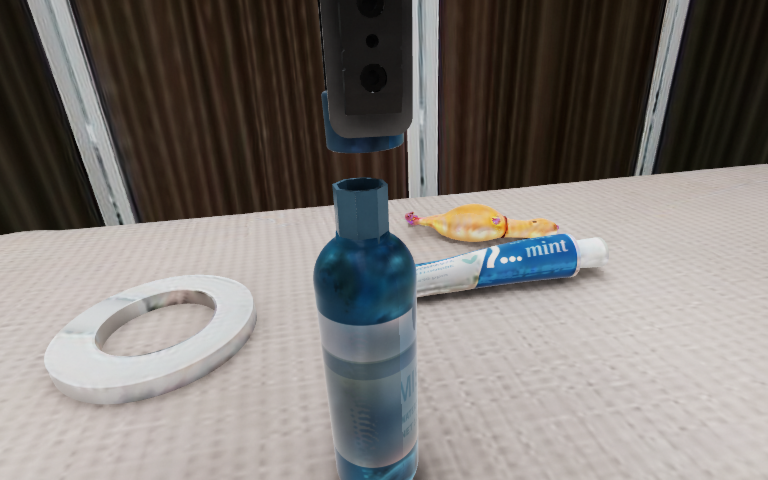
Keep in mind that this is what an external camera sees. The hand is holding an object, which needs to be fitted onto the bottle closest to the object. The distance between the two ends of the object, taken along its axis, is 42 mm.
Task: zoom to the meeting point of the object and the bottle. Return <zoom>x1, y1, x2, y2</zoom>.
<zoom>320, 100, 460, 240</zoom>
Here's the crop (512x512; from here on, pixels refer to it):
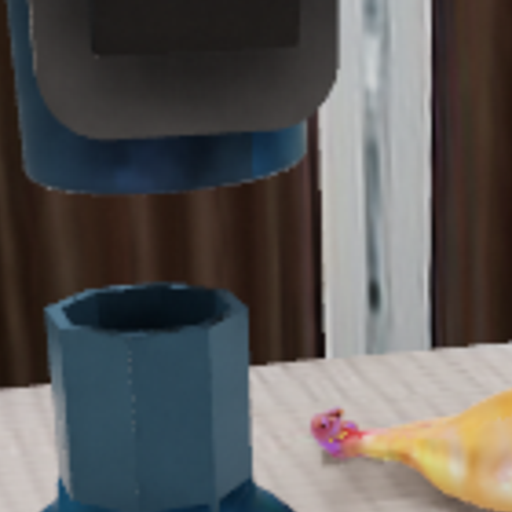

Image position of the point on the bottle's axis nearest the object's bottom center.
(134, 154)

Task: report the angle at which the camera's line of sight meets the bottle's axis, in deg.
74

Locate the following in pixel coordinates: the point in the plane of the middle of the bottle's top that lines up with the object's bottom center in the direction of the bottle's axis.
(175, 325)

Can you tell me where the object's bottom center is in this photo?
(167, 167)

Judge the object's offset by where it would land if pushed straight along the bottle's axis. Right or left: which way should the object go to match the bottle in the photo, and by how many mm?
Left, 3 mm

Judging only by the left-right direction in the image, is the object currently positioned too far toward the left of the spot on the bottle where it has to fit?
No

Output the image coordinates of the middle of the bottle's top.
(144, 306)

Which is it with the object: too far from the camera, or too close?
Too close to the camera, 7 mm.

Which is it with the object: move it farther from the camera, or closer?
Move it farther from the camera, 7 mm.

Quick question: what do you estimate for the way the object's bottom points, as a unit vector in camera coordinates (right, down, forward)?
[0.05, 0.92, 0.39]

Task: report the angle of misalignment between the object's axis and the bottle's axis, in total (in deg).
1
